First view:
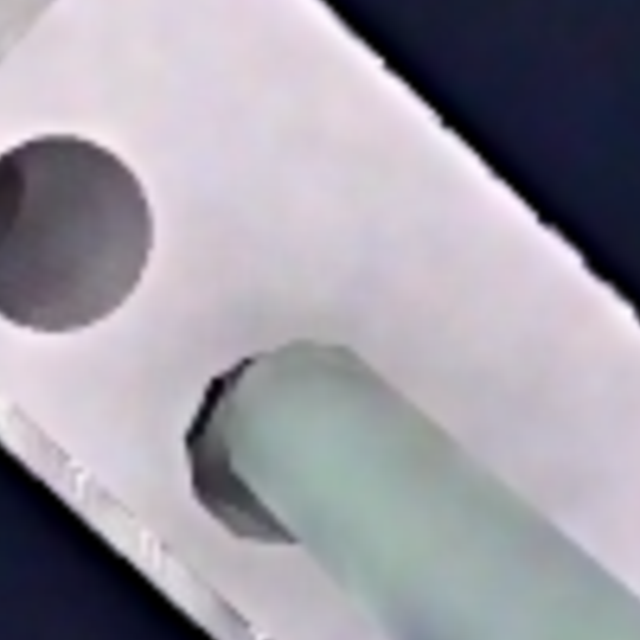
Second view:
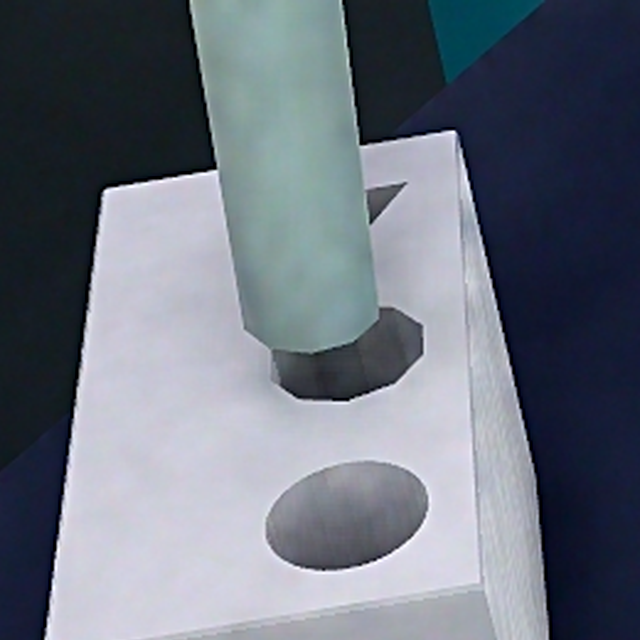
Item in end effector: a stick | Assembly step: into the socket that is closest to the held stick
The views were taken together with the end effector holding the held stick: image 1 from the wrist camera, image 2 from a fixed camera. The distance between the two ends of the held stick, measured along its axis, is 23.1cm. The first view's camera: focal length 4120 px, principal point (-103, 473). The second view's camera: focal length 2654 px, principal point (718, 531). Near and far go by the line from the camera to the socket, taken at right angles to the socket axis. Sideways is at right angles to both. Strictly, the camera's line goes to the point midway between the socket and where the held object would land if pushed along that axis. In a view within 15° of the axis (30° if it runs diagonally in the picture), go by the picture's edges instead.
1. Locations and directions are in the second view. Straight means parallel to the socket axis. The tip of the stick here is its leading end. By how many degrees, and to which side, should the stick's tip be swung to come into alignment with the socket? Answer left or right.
6 degrees, right

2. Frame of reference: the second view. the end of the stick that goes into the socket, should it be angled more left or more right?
right

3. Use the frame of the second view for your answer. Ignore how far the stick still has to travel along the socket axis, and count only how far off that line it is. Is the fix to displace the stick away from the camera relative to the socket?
Yes

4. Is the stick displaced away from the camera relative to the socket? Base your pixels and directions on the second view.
No

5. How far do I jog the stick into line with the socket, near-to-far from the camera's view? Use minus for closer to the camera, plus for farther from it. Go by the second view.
+2 mm

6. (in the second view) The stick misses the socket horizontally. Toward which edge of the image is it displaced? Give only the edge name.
left

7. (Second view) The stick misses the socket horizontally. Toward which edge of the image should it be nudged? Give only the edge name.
right

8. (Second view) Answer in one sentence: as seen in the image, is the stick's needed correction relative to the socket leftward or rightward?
Its needed correction is rightward.
